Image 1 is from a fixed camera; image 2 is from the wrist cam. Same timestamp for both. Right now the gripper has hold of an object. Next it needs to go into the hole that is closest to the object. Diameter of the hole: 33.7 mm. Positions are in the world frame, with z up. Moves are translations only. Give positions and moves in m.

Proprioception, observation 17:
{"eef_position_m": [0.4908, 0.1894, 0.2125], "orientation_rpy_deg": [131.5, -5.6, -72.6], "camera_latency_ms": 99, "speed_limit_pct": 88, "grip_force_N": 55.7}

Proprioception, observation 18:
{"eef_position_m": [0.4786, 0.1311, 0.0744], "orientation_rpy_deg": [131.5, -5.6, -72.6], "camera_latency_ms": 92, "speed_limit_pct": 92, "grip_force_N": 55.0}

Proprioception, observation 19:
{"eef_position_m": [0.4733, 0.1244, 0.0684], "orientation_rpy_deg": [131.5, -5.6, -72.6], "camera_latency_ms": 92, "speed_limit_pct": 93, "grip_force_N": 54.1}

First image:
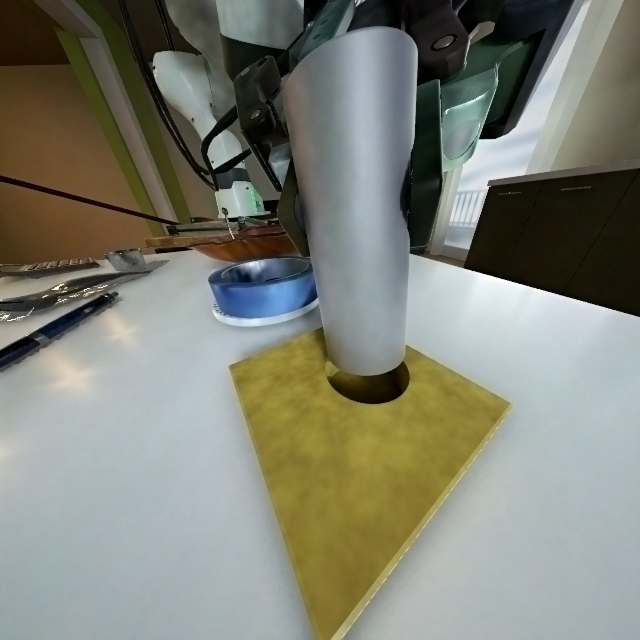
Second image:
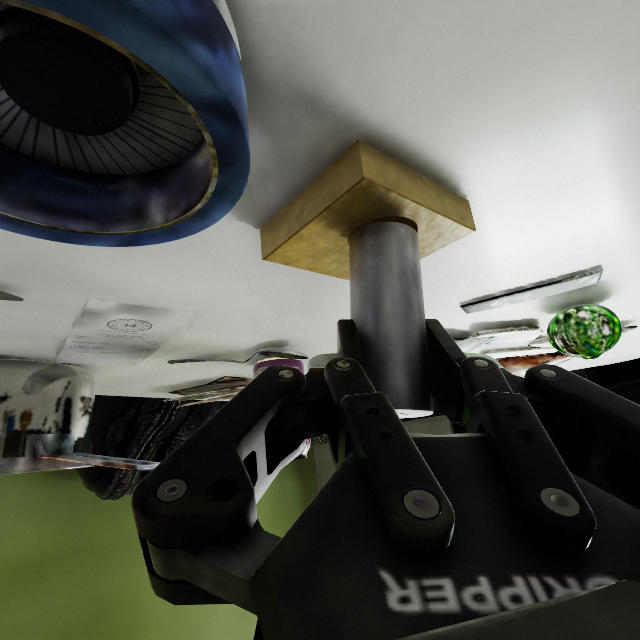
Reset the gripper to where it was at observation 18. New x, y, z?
[0.4786, 0.1311, 0.0744]

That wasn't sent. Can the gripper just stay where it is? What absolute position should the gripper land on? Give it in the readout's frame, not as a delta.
[0.4733, 0.1244, 0.0684]
